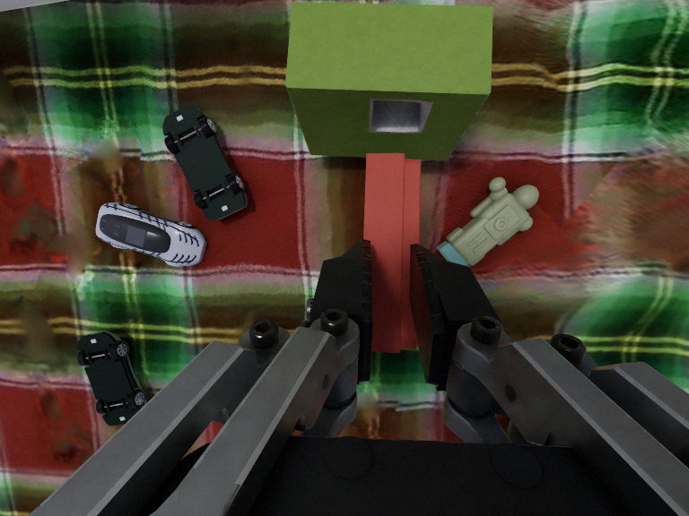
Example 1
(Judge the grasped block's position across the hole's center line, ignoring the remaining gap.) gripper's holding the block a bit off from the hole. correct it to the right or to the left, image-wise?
to the right
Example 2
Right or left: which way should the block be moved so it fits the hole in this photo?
right
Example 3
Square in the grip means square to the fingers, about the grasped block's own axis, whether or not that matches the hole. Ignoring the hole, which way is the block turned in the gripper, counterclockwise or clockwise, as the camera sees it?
It's turned counterclockwise in the gripper.
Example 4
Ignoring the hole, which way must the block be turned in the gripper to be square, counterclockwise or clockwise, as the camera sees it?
It must be turned clockwise in the gripper.
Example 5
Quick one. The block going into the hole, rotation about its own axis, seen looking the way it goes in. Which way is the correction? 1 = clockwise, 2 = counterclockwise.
1
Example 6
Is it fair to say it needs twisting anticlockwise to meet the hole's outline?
No
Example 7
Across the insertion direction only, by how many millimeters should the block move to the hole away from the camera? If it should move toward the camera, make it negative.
+6 mm
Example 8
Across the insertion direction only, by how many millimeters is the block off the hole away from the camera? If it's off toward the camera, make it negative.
-6 mm
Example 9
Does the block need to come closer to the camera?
No.
